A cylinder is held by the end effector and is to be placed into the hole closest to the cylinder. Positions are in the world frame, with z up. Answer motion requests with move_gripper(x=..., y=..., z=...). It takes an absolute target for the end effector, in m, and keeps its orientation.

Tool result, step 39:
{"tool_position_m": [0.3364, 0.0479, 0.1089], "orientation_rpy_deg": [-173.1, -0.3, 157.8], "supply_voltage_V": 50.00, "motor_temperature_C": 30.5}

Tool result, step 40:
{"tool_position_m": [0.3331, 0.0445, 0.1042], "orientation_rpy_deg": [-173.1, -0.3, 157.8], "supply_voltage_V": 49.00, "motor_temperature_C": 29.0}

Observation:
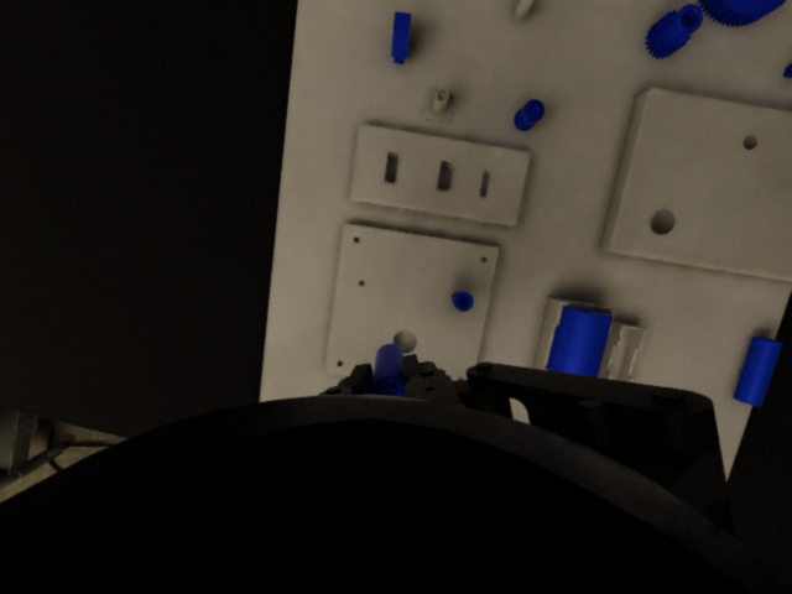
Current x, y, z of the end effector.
[0.3331, 0.0445, 0.1042]
